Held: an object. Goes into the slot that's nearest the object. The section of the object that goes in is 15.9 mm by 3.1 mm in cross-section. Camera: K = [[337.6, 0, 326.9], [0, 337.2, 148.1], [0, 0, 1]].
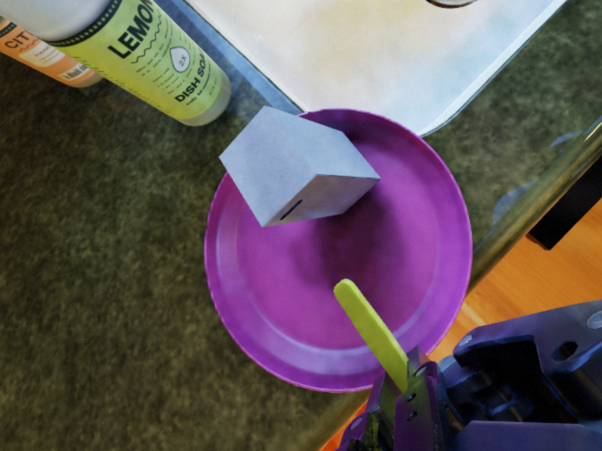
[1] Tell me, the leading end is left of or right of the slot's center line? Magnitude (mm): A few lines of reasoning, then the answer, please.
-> Leading end at (339, 282), slot at (291, 210)
Gap along the axis ≈ 42.3 mm
Pushed straight in, it lands at (290, 209)
Its miss has a component of 0.3 px left
Scale that way ≈ 2.0 px/mm
Offset = 0.3 / 2.0 = 0.2 mm
Answer: left, 0.2 mm

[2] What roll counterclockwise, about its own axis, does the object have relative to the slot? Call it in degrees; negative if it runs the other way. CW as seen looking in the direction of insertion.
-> 23

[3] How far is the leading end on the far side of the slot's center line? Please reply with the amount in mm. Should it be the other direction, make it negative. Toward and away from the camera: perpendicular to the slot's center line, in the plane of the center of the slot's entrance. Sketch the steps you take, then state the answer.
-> Leading end at (339, 282), slot at (291, 210)
Gap along the axis ≈ 42.3 mm
Pushed straight in, it lands at (290, 209)
Its miss has a component of 1.2 px toward the camera
Scale that way ≈ 0.59 px/mm
Offset = 1.2 / 0.59 = 2.0 mm
Answer: -2.0

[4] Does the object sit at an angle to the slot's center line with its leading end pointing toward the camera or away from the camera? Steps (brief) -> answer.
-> If it were straight, the object would be seen about 86° from end-on
It's seen about 90° from end-on
Its rear end leans 90 - 86 = 4° away from the camera, so its leading end points toward the camera
Answer: toward

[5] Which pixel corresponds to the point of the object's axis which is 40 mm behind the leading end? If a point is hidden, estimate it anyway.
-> (396, 364)

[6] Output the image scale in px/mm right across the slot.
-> 2.0

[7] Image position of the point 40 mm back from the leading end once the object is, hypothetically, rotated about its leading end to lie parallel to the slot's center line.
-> (395, 366)
